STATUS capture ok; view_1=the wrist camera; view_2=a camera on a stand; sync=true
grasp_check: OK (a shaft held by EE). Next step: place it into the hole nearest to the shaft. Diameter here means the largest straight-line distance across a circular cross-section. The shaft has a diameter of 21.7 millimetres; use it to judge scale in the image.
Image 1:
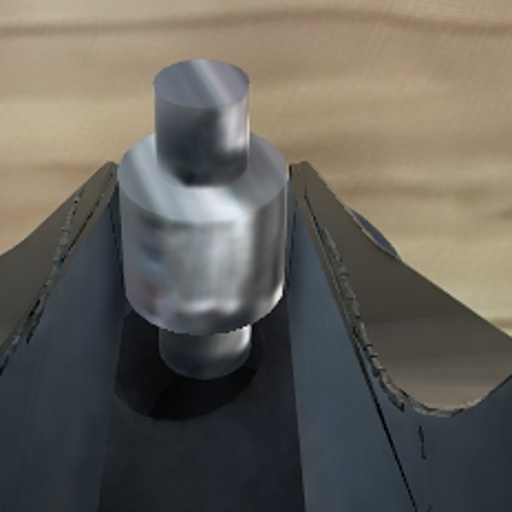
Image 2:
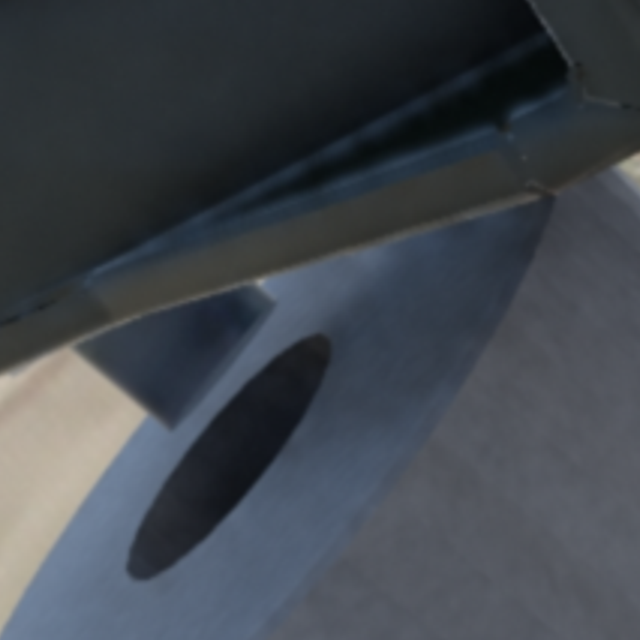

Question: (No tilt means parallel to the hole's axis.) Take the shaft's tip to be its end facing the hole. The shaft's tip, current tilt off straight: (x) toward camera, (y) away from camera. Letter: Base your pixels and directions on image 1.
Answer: x
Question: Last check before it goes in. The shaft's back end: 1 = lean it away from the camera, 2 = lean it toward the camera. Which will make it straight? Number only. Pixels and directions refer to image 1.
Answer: 2
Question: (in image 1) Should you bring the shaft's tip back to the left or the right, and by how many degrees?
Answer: The right, 14°
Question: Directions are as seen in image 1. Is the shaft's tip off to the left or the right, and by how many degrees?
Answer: The left, 14°
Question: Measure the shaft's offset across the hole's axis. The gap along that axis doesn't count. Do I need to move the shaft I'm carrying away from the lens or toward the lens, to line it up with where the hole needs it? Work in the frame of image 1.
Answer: I need to move it away from the lens.
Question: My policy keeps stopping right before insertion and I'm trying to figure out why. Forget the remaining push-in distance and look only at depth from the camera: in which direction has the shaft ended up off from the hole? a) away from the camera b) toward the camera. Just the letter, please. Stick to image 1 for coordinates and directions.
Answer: b
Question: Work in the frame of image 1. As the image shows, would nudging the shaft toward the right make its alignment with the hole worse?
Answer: Yes
